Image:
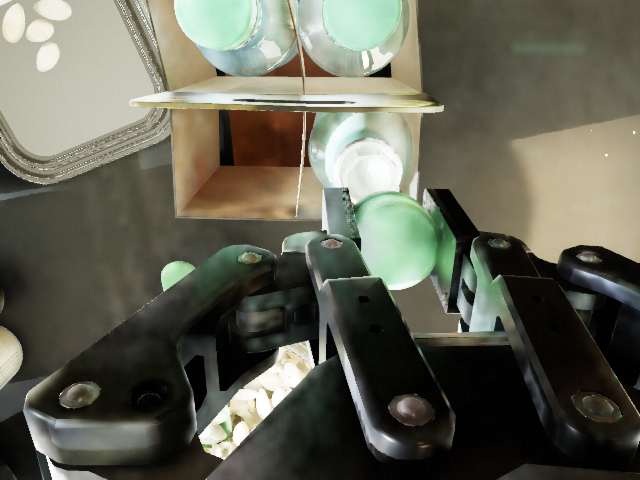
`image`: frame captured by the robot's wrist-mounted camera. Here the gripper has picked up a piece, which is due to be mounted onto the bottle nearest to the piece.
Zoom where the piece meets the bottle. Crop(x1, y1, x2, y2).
crop(260, 140, 440, 320)
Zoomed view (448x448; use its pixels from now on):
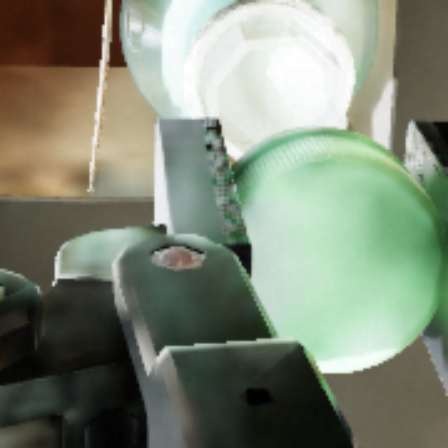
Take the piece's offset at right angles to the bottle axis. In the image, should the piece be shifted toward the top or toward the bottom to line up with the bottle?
Toward the top
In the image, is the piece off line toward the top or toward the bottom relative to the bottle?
Toward the bottom
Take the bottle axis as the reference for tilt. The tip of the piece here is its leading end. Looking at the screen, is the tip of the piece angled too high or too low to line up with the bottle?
Too low
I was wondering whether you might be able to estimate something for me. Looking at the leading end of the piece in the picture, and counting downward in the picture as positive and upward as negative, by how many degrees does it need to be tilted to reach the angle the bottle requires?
-3°
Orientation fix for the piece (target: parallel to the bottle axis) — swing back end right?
No
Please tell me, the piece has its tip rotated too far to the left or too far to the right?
Too far to the left.
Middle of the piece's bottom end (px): [310, 224]
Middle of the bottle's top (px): [276, 106]
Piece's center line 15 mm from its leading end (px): [332, 259]
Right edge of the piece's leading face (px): [411, 223]
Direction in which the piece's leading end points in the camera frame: [-0.05, -0.28, 0.96]
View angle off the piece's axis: 18°
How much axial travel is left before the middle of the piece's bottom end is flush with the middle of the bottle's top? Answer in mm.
Unclear from nearly end-on: roughly 27 to 48 mm. A side view would help.
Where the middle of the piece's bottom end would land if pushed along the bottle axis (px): [289, 156]
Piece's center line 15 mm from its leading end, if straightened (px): [323, 266]
